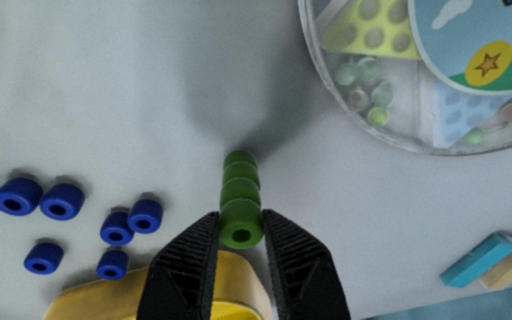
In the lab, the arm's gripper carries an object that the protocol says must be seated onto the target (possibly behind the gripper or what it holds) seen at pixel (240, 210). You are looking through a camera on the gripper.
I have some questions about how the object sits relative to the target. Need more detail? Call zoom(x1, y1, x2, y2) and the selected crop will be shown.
zoom(190, 170, 290, 270)
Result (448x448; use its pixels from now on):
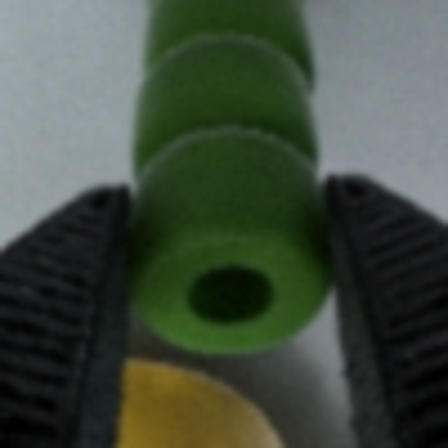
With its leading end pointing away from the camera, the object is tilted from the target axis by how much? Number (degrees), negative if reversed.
0
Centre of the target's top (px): (227, 183)
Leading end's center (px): (228, 190)
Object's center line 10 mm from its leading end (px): (229, 243)
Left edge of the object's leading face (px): (135, 195)
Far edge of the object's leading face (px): (231, 252)
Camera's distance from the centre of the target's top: 18.4 cm
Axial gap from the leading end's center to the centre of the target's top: 1.6 mm
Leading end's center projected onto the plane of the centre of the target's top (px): (227, 182)
